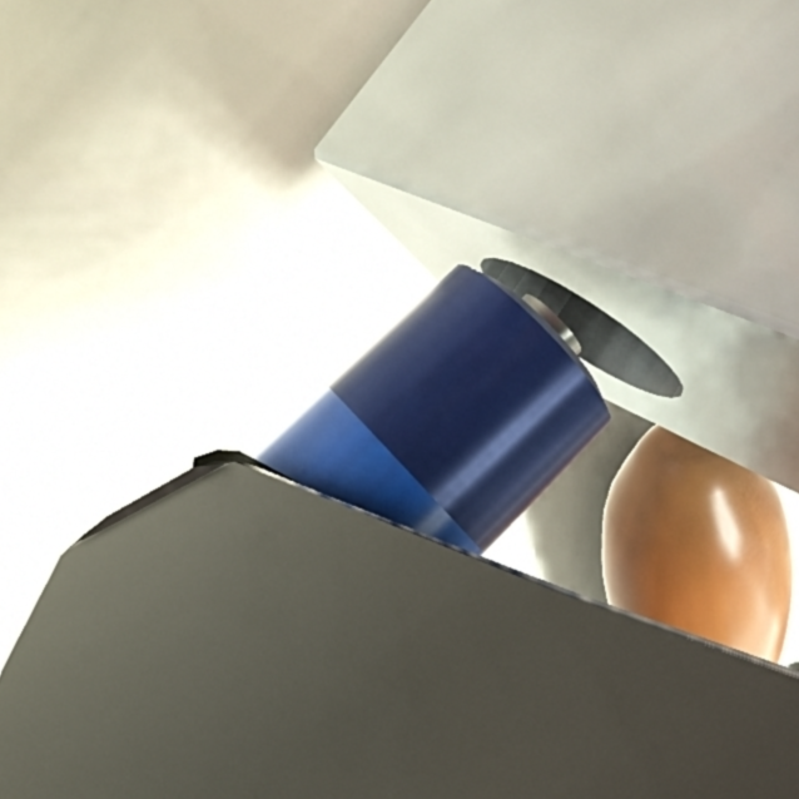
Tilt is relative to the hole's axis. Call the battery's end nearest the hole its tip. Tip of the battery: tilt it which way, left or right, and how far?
12° to the left

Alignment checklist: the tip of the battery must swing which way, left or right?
left

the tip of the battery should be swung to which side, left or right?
left

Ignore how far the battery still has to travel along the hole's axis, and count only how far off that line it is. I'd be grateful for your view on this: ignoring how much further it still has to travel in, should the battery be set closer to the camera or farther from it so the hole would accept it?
farther

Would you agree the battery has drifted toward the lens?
Yes

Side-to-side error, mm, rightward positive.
-2 mm
